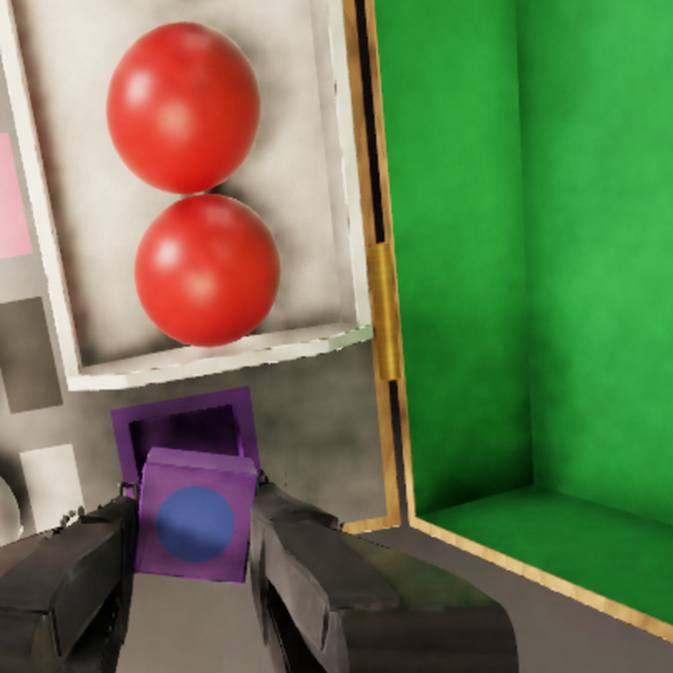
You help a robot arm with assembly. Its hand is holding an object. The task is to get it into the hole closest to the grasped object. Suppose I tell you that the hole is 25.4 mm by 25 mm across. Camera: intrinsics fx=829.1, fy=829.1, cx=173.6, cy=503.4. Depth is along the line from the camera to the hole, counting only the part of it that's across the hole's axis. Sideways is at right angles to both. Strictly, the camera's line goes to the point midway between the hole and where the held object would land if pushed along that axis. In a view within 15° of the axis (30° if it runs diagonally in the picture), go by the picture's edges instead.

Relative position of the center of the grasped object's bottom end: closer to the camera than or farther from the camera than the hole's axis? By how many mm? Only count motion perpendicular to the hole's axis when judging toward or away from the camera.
4.4 mm farther
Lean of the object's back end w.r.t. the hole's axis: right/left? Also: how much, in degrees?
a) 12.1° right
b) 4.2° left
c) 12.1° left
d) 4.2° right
b
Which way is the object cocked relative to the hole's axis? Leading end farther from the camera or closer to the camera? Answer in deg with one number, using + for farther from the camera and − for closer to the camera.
+6.5
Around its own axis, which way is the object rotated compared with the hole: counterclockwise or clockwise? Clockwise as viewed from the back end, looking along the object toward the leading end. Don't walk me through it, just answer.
Clockwise
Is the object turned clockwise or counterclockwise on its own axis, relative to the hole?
Clockwise
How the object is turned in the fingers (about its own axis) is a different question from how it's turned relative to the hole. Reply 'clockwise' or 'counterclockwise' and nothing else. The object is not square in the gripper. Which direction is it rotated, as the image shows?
clockwise
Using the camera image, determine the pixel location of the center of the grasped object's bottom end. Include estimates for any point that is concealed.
(195, 501)
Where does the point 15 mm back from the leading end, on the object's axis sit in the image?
(195, 516)
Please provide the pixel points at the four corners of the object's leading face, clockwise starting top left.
(151, 446), (252, 457), (239, 556), (140, 544)
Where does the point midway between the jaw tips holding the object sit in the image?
(196, 495)
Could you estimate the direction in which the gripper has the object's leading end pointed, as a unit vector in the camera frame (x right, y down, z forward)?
[0.03, -0.20, 0.98]
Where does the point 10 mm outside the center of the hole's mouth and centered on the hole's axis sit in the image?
(194, 476)
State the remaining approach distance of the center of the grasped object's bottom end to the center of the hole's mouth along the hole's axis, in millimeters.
Hard to tell when looking along the axis: probably 9 to 29 mm. A look from the side would help.
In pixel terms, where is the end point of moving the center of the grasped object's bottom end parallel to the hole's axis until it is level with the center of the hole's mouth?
(190, 485)
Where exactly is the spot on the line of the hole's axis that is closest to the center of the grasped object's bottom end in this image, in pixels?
(196, 480)
